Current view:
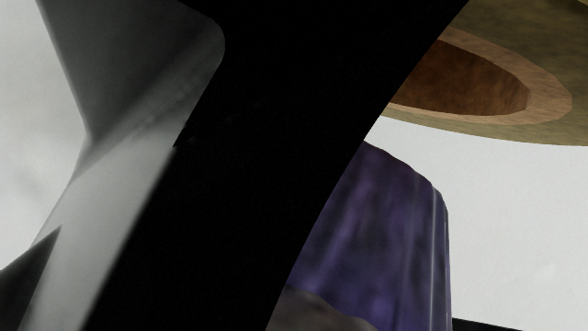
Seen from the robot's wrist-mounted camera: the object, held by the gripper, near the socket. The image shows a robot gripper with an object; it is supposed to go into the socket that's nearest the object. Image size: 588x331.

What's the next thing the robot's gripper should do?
Tilt the object's back end 8 degrees to the right and 11 degrees away from the viewer, pivoting on its leading end. Move the object 2.5 mm away from the viewer. Then guide it straight in.

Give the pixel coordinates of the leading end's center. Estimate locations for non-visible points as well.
(350, 163)

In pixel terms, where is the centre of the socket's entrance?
(380, 71)

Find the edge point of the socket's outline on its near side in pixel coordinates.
(393, 26)

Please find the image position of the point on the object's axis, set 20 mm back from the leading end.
(291, 292)

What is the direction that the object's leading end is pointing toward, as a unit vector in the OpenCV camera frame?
[0.43, -0.88, 0.20]

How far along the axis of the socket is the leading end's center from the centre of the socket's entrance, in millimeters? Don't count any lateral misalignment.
14.6 mm

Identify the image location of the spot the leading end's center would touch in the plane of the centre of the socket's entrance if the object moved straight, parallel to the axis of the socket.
(379, 67)

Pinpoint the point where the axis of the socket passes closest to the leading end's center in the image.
(353, 165)
